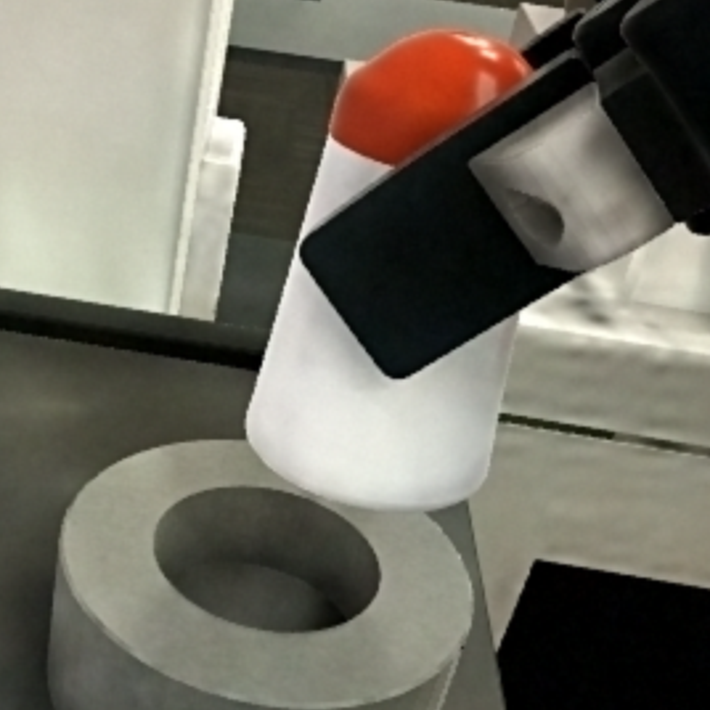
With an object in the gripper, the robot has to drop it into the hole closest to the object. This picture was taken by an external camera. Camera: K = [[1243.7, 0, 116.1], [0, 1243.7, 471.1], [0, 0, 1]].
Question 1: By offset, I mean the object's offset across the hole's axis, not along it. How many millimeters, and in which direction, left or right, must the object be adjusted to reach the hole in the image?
10.5 mm, left
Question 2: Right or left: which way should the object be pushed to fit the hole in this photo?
It should be pushed to the left.
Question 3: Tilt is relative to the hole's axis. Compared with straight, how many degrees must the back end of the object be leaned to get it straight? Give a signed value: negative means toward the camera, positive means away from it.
-5°
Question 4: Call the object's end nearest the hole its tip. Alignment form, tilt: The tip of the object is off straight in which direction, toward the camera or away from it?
The tip is off straight by 5° toward the camera.
